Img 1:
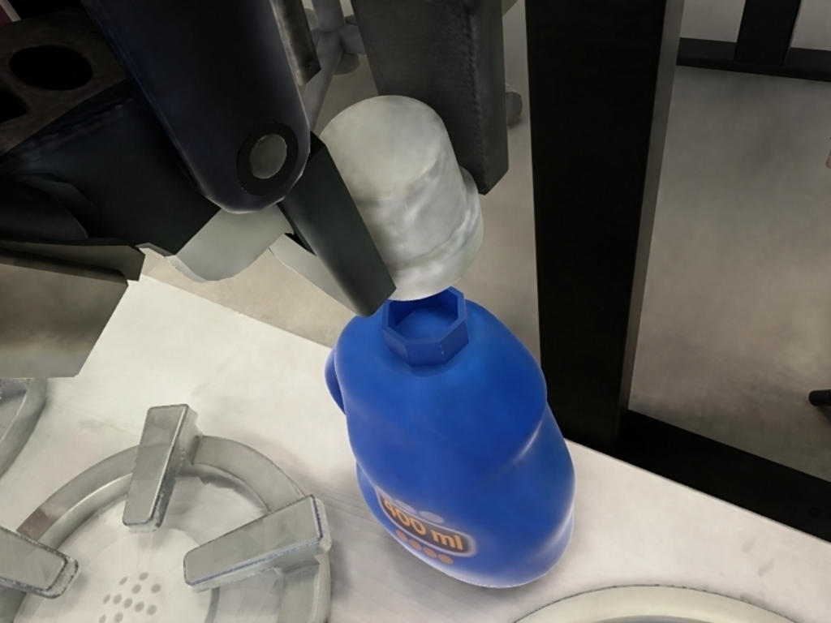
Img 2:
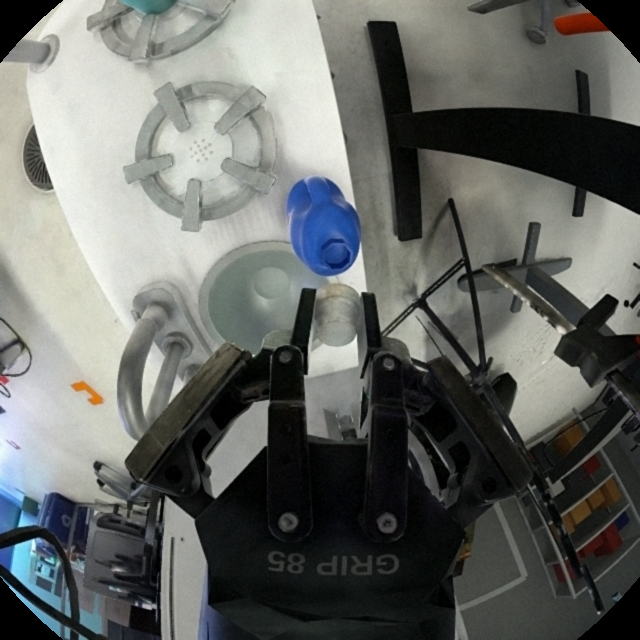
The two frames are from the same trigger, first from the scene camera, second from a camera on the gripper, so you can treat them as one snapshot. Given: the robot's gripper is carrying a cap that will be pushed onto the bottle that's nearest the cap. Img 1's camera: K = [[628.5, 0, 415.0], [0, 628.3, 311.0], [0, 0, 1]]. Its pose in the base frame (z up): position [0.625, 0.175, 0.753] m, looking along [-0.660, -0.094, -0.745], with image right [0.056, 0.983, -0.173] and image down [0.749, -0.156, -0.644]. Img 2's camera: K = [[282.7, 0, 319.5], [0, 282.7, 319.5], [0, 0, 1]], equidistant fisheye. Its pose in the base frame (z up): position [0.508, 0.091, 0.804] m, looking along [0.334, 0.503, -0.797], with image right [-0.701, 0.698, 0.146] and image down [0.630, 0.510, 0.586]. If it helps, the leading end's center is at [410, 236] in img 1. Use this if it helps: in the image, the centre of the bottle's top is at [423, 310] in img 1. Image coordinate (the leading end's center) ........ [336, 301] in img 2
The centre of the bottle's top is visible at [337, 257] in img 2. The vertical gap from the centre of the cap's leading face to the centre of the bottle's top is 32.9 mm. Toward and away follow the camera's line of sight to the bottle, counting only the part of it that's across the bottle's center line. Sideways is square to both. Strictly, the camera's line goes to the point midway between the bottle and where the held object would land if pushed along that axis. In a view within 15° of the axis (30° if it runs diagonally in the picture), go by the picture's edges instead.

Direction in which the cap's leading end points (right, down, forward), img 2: [0.07, -0.70, 0.71]
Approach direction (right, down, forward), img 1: [0.17, 0.64, 0.75]

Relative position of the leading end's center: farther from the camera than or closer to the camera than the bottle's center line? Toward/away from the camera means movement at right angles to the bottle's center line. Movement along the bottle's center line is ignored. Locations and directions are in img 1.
Closer

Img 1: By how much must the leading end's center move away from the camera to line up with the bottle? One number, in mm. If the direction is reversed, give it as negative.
12.3
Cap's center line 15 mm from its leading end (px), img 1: [390, 183]
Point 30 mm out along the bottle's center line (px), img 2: [349, 280]
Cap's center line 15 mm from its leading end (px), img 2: [336, 321]
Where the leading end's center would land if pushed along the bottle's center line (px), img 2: [326, 273]
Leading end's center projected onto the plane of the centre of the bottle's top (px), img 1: [439, 351]

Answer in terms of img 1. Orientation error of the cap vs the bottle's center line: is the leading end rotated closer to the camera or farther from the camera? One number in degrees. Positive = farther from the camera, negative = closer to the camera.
14.3

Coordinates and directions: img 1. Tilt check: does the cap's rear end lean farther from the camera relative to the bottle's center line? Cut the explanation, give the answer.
No
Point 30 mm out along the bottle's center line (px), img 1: [396, 207]

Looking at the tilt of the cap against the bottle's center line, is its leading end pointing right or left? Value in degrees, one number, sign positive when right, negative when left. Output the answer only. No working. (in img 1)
4.1

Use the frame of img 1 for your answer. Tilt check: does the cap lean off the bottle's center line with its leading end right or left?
Right

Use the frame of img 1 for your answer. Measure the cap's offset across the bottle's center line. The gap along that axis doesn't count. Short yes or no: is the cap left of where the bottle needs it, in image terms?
No

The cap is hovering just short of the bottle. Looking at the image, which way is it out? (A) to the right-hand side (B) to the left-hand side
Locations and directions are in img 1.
A

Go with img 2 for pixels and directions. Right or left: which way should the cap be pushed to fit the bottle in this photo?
It should be pushed to the right.

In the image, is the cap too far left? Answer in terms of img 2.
Yes

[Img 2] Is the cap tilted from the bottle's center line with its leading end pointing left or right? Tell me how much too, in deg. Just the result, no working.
14.4° right

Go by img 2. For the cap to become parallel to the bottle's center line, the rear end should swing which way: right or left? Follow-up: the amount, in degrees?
14.4° right
